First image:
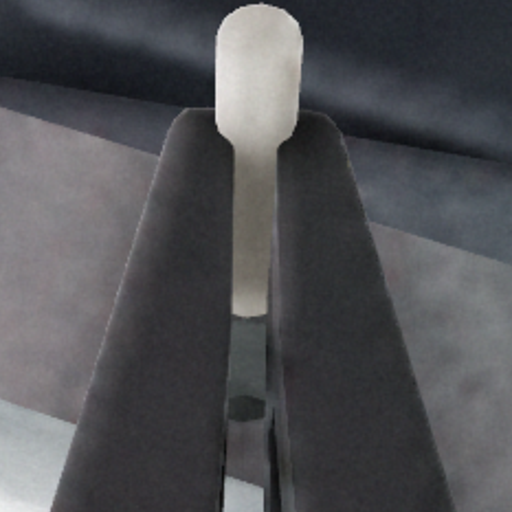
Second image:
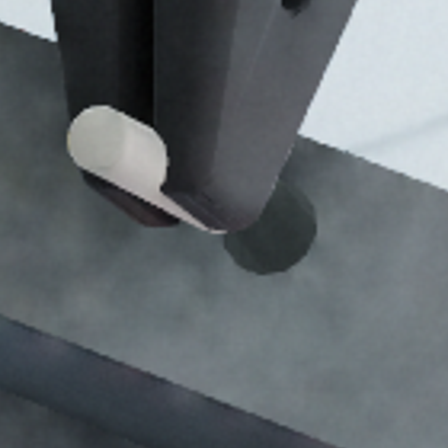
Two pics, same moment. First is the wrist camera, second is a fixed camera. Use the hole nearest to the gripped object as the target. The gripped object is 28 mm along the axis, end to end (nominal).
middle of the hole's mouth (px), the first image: [244, 370]
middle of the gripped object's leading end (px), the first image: [247, 288]
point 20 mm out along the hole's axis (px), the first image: [244, 261]
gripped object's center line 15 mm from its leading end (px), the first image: [253, 163]
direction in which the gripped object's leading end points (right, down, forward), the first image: [-0.01, 0.64, 0.77]
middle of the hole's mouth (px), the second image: [269, 227]
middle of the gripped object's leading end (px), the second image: [221, 203]
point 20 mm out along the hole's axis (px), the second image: [193, 146]
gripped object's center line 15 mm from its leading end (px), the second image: [156, 169]
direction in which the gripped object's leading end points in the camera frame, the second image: [0.30, 0.17, 0.94]
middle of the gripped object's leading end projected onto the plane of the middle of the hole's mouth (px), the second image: [263, 248]
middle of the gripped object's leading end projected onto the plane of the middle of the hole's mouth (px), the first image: [247, 347]
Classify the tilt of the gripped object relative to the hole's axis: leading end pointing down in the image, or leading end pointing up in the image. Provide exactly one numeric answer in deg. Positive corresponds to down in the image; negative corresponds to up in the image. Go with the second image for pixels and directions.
-7
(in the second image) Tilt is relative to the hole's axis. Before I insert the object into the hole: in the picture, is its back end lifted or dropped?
Dropped
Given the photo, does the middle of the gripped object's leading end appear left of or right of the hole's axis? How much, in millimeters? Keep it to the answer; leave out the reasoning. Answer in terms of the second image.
0 mm
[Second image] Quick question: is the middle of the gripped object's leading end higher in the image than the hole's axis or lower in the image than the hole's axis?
lower
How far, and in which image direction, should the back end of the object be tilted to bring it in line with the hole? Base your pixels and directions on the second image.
2° to the right
